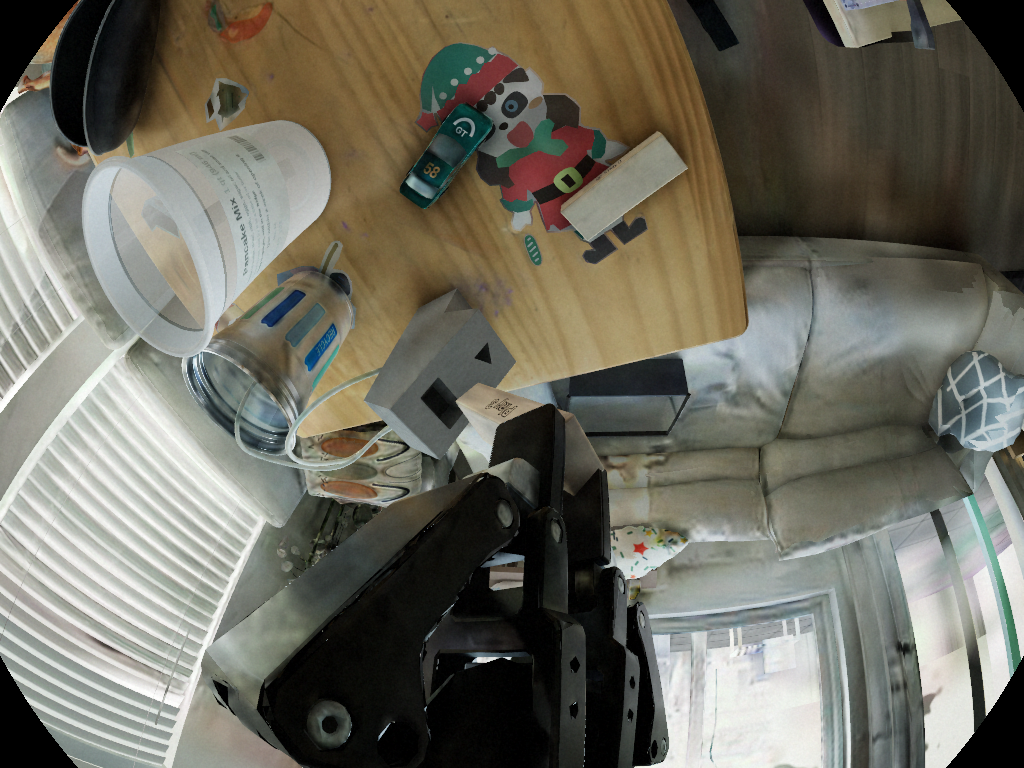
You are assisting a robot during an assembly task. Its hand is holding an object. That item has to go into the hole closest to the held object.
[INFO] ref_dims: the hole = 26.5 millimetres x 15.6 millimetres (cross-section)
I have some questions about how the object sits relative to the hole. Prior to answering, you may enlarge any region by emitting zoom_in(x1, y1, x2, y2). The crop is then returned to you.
zoom_in(400, 260, 720, 580)
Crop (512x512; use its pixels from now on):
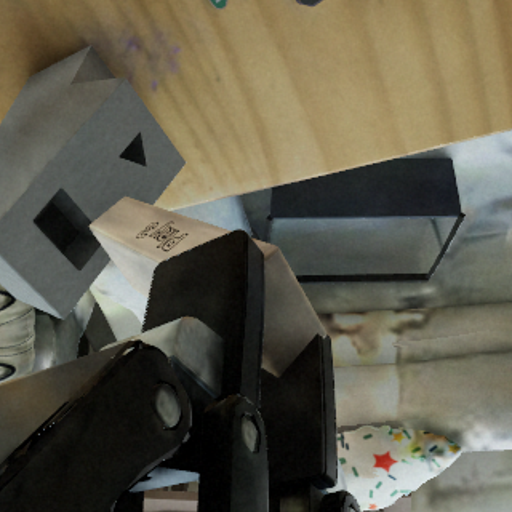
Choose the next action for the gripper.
Tilt the object's back end 6° up in the image and 13° farther from the camera, pivoting on its leading end. Twist it 7° counterclockwise, as seen from its back end. Then push it straight in.
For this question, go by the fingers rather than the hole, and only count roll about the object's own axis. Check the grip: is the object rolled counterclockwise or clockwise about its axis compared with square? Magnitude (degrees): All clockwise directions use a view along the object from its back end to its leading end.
8° clockwise
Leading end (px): [129, 243]
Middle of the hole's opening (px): [70, 230]
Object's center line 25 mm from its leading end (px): [166, 261]
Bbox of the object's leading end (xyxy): [87, 194, 169, 290]
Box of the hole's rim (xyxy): [32, 186, 106, 272]
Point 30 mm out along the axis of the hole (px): [122, 241]
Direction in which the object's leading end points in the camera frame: [-0.46, -0.13, 0.88]
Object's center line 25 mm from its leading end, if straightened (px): [185, 255]
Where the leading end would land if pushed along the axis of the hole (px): [70, 230]
